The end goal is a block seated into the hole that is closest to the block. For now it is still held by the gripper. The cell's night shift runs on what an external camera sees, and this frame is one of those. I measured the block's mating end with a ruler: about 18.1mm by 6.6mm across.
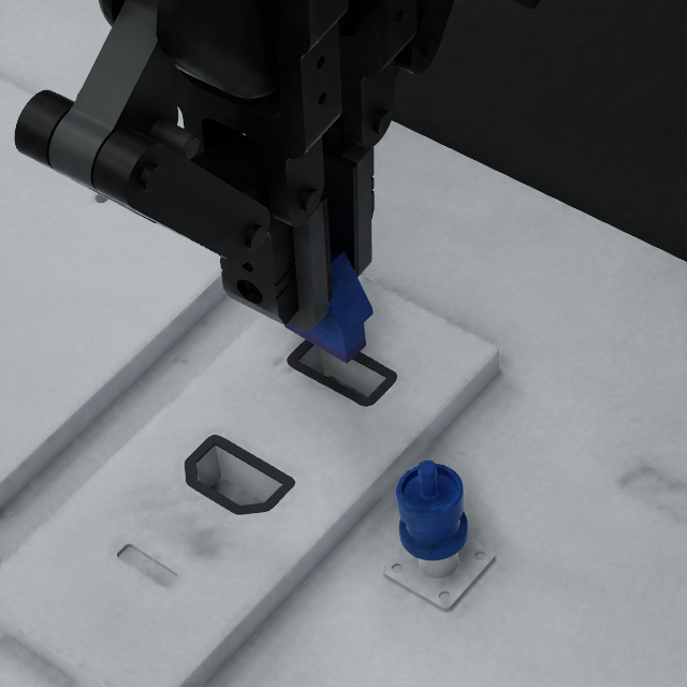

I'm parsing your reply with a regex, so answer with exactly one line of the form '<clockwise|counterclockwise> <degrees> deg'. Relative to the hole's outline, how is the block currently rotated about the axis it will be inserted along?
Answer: clockwise 2.0 deg
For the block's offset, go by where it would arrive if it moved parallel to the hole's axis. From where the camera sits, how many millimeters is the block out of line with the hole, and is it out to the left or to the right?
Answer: 2.7 mm, to the left
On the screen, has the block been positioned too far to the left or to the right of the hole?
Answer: It has been positioned too far to the left.
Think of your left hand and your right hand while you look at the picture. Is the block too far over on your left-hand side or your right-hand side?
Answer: It's too far over on the left-hand side.
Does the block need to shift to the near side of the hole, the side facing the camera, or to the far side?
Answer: near
